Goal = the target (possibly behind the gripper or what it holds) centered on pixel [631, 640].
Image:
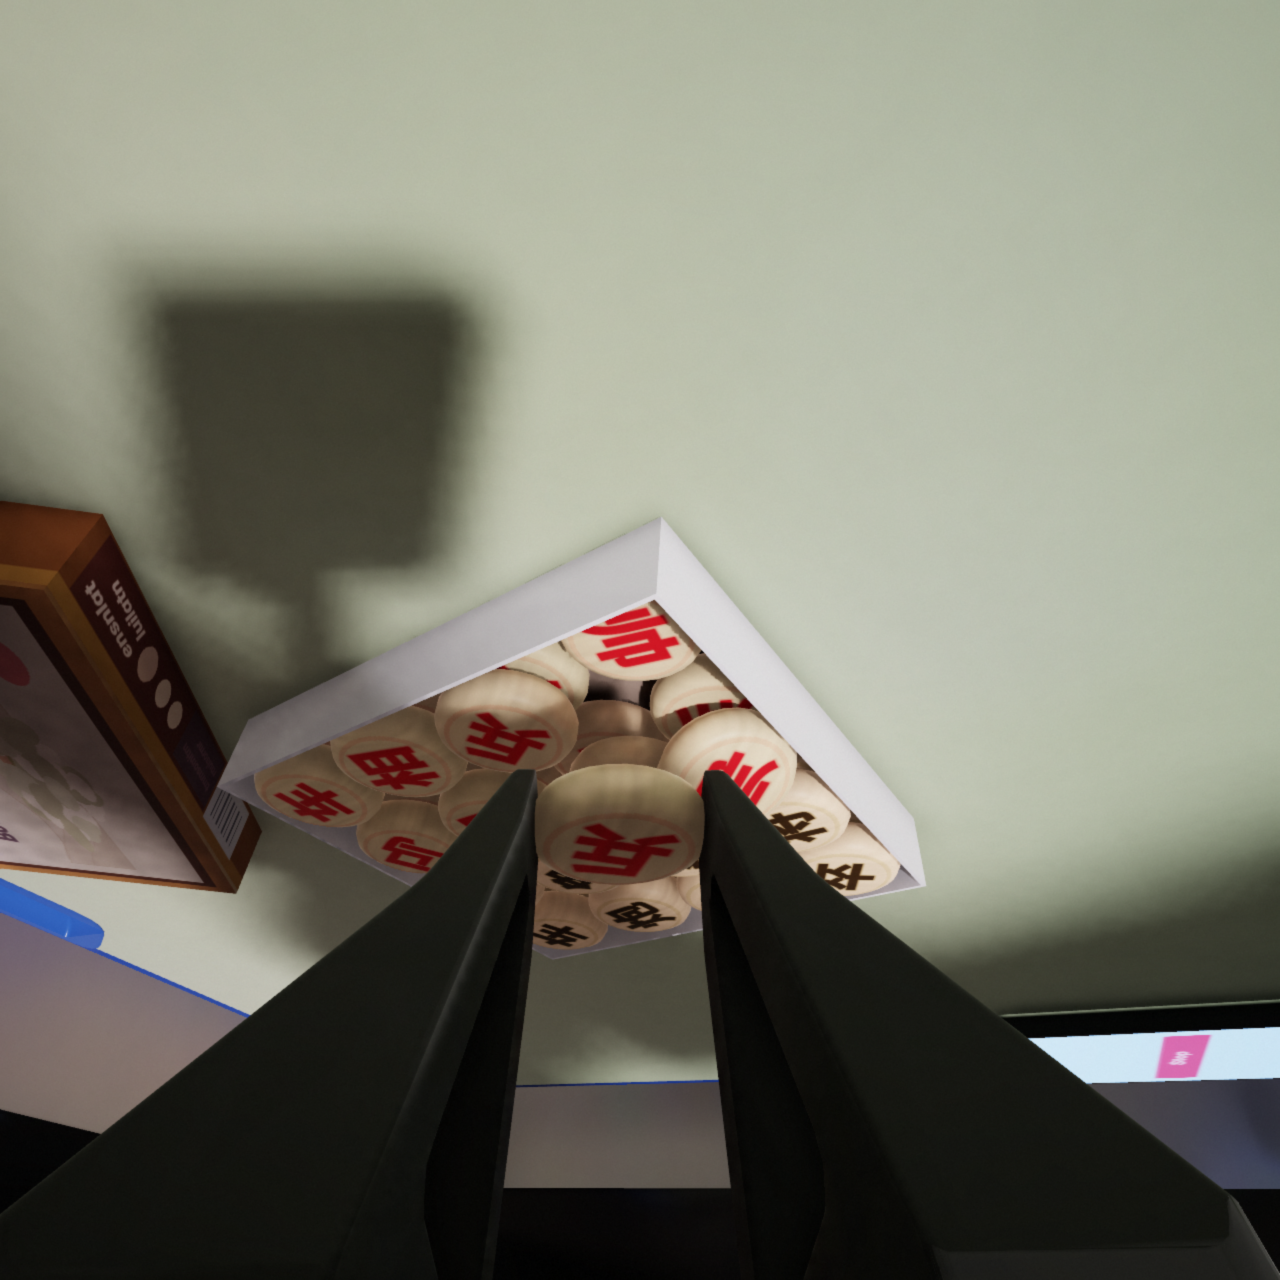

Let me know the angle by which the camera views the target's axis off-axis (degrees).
49°

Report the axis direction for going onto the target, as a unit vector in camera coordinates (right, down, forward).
[0.06, -0.75, 0.66]

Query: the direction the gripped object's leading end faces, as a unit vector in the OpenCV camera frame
[-0.02, -0.74, 0.67]

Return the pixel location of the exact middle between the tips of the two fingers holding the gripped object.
[619, 802]

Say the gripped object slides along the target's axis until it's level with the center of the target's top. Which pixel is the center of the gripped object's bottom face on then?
[632, 656]

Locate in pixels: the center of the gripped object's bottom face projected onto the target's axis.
[617, 788]

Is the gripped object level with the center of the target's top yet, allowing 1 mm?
No

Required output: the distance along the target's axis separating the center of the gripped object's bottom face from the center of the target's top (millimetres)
29 mm

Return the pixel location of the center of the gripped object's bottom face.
[619, 803]

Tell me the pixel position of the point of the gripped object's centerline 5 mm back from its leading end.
[619, 833]

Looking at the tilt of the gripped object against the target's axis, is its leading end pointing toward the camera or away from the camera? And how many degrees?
Away, 1°

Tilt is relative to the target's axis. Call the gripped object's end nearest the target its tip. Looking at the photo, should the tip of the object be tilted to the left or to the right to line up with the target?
To the right.

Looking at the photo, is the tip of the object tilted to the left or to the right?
To the left.

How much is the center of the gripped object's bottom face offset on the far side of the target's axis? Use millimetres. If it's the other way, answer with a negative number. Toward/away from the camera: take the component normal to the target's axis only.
4
